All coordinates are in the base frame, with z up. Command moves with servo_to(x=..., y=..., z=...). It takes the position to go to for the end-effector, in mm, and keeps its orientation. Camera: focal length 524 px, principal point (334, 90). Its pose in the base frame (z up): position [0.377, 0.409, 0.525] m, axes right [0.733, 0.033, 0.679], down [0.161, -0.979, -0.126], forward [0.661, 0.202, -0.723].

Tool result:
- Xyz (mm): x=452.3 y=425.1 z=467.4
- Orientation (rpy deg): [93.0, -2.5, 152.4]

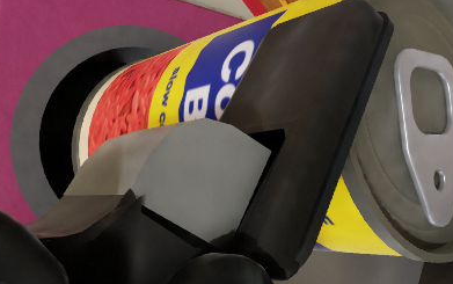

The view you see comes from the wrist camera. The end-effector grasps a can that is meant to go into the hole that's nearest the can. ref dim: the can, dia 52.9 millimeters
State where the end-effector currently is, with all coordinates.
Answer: x=452.3 y=425.1 z=467.4
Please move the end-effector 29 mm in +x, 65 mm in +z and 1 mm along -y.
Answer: servo_to(x=481.3, y=424.1, z=532.4)
